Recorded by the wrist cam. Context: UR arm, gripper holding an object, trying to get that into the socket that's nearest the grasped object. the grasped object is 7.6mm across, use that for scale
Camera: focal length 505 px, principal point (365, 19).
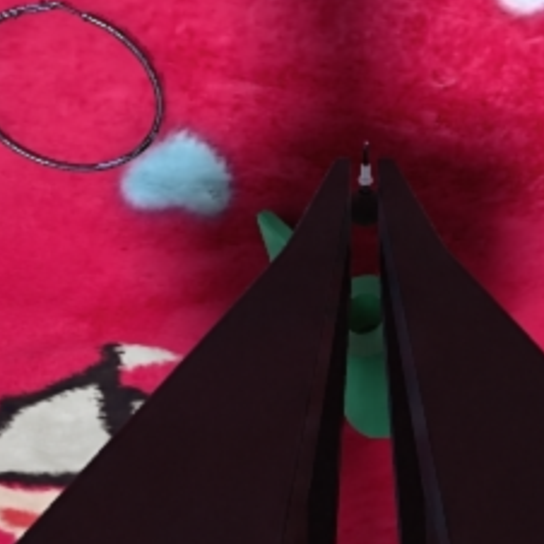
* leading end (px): (364, 223)
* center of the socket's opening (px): (363, 313)
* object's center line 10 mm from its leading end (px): (365, 178)
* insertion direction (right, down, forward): [0.15, 0.91, 0.40]
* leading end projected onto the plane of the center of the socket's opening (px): (381, 308)
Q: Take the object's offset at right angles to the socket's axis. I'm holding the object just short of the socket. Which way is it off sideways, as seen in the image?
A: Right.
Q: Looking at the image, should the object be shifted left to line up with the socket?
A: Yes
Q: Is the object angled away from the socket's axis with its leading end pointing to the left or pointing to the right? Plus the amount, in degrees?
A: left, 12°
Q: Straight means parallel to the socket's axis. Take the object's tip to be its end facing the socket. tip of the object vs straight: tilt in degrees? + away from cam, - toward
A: -13°
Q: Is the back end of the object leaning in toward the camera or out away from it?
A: away
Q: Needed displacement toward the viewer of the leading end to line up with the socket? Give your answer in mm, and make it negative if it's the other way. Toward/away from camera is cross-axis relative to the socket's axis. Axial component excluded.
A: 0
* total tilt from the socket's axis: 18°
